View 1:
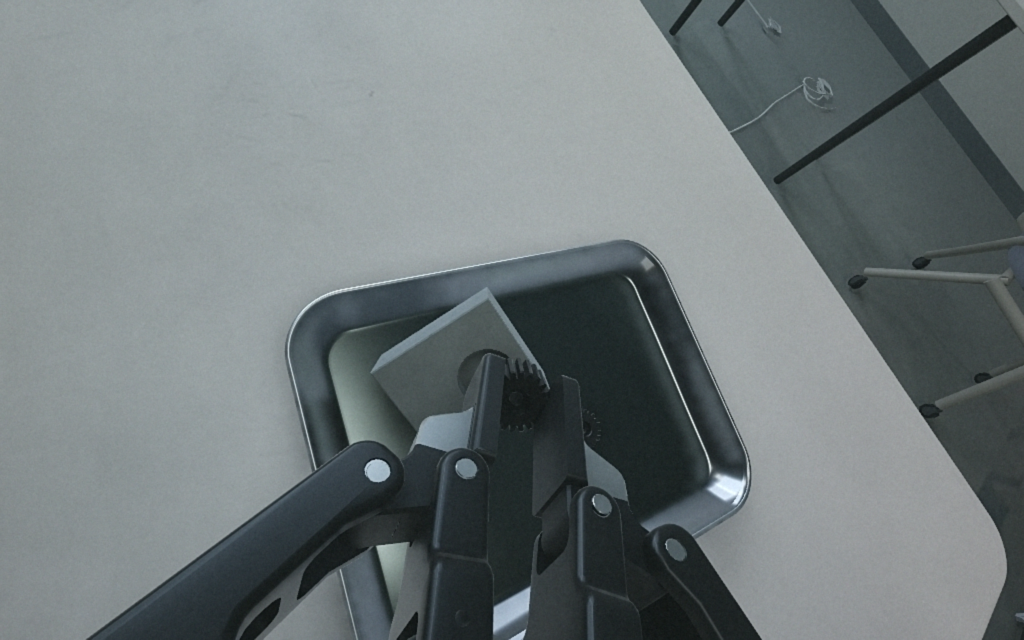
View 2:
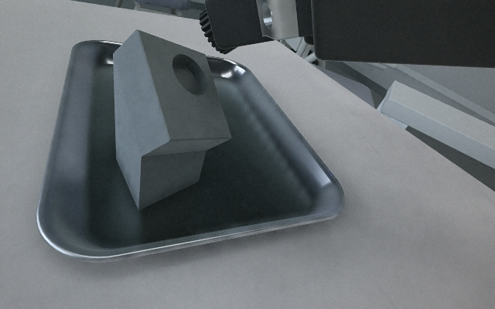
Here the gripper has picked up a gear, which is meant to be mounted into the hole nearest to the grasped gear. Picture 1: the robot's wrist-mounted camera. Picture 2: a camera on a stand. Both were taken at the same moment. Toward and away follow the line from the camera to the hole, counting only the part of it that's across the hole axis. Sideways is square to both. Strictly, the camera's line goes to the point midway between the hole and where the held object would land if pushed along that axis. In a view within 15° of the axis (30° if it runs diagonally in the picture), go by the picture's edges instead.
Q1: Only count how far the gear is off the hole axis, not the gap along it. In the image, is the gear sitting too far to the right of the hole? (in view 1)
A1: Yes
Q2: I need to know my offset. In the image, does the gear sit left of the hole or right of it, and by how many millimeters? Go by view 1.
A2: Right of it, 9.1 mm
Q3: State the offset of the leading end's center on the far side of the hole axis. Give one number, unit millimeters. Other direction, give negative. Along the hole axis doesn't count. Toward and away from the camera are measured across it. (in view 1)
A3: -4.9
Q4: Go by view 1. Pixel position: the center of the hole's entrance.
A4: [487, 377]
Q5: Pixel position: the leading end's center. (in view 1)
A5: [513, 386]
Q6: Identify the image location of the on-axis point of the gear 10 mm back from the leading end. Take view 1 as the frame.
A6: [516, 400]
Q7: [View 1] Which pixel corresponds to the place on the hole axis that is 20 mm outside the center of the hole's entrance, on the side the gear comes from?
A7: [488, 400]
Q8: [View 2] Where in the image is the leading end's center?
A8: [214, 34]
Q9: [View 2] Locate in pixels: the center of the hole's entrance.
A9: [190, 74]
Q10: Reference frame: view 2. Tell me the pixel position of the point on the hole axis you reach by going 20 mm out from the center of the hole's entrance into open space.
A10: [218, 55]
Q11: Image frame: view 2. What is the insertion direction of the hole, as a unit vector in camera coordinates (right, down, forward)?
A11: [-0.78, 0.31, 0.54]
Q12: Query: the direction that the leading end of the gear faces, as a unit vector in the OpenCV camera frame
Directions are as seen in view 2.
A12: [-0.81, 0.31, 0.50]
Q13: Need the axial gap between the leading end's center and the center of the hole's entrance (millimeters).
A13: 22.0 mm
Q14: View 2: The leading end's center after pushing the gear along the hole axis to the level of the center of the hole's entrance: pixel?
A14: [185, 57]
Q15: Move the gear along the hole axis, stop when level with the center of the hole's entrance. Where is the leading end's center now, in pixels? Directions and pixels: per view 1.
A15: [509, 363]
